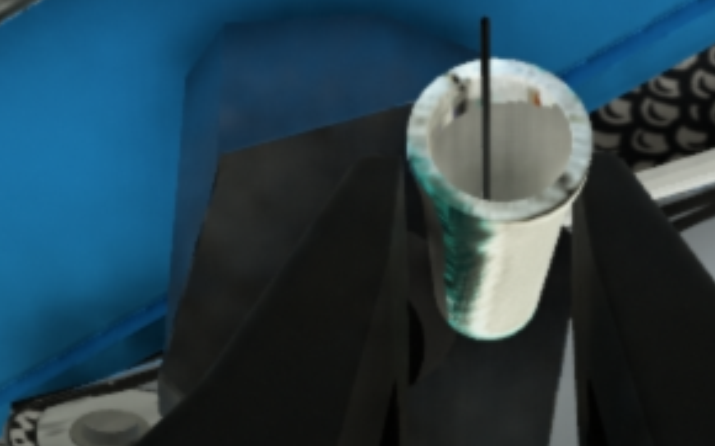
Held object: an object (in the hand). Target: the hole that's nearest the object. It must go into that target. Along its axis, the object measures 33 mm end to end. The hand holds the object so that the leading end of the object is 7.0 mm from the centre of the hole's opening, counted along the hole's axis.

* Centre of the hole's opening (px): [379, 305]
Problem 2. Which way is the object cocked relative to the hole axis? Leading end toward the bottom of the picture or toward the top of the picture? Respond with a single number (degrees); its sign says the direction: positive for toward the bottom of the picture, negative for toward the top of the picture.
+16
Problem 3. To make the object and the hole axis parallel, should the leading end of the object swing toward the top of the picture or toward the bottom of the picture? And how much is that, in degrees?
16° up
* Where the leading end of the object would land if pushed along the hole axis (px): [470, 311]
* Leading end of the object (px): [486, 294]
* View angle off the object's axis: 27°
